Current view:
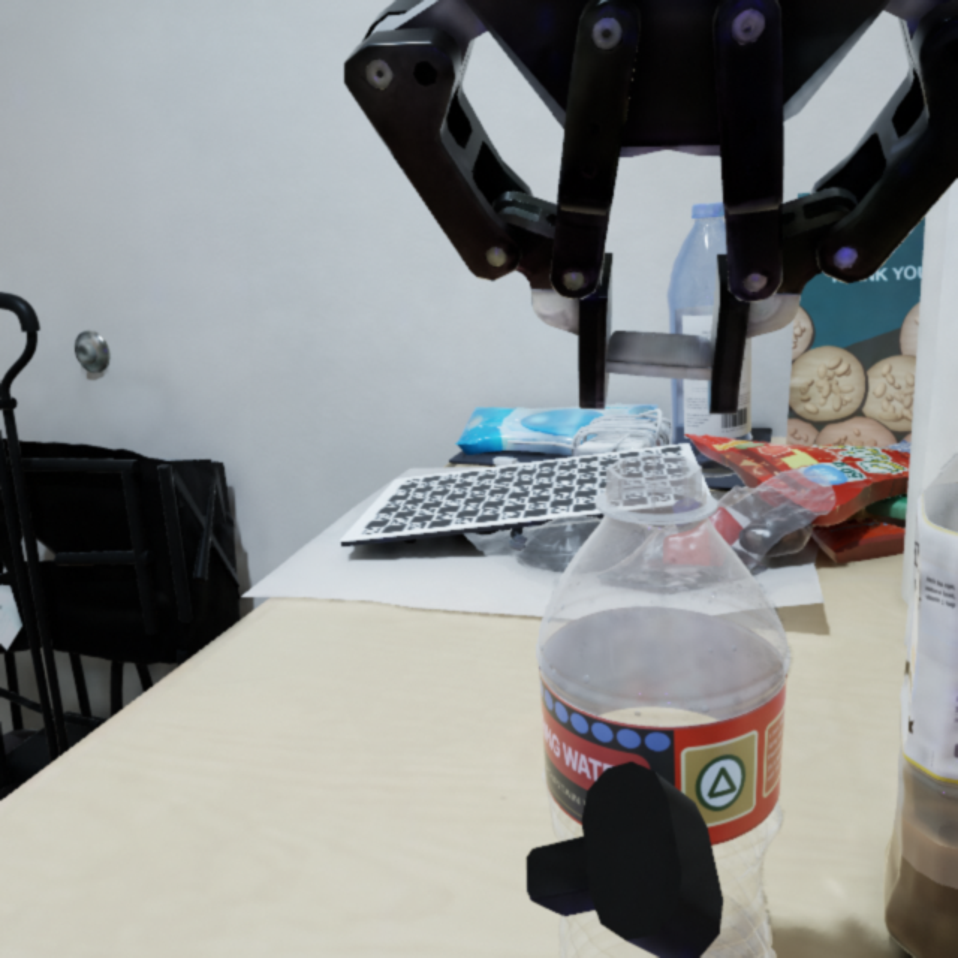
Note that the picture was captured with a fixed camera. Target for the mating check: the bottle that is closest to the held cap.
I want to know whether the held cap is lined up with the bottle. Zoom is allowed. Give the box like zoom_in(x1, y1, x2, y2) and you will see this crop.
zoom_in(520, 260, 770, 510)
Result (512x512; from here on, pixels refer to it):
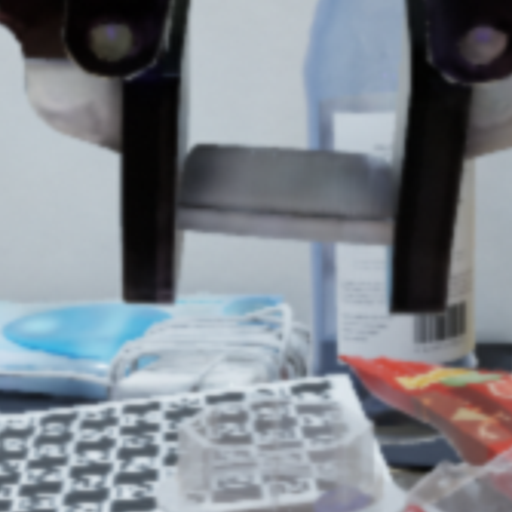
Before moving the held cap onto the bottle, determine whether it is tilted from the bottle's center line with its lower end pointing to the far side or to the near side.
Near side
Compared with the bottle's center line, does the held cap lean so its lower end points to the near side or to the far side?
Near side
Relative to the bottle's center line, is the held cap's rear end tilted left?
No
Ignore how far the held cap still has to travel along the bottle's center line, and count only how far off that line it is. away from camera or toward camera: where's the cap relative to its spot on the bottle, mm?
away from camera, 14.8 mm
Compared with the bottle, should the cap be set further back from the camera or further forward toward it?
Further forward
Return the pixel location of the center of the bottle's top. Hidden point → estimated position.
(274, 423)
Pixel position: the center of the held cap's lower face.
(284, 242)
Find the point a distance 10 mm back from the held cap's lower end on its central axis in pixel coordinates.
(289, 164)
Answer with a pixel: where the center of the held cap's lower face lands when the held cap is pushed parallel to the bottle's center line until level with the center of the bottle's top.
(286, 391)
